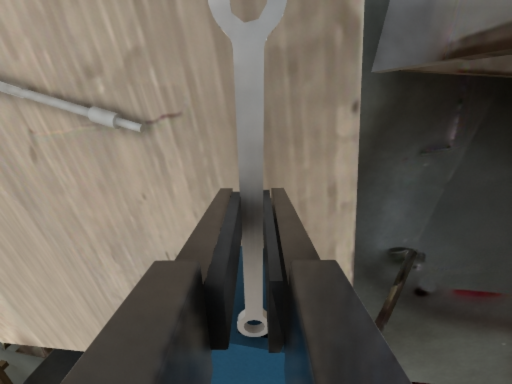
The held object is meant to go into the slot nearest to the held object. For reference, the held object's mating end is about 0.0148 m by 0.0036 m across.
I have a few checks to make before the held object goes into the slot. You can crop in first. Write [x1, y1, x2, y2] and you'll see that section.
[190, 230, 330, 370]
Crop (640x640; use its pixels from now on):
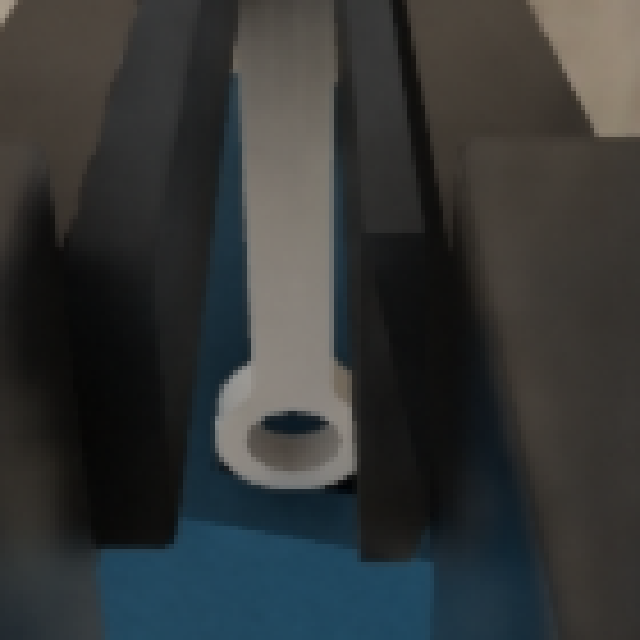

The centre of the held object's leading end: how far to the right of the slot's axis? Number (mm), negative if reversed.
1

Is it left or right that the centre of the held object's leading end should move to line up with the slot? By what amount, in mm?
left, 1 mm

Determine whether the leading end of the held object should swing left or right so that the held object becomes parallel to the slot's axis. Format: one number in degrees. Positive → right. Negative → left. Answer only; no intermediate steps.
-1

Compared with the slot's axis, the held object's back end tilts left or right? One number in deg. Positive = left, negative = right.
1

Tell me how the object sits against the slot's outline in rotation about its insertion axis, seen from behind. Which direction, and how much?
Counterclockwise, 9 degrees

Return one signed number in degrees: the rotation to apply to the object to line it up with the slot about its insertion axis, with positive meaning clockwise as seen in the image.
9

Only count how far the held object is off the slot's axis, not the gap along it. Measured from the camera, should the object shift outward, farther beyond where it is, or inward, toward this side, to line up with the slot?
Outward
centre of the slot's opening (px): [288, 461]
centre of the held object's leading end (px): [295, 471]
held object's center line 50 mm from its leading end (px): [283, 74]
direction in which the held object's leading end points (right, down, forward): [0.01, 0.90, 0.44]
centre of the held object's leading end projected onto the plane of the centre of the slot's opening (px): [295, 488]
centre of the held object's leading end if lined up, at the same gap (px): [288, 444]
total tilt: 1 deg
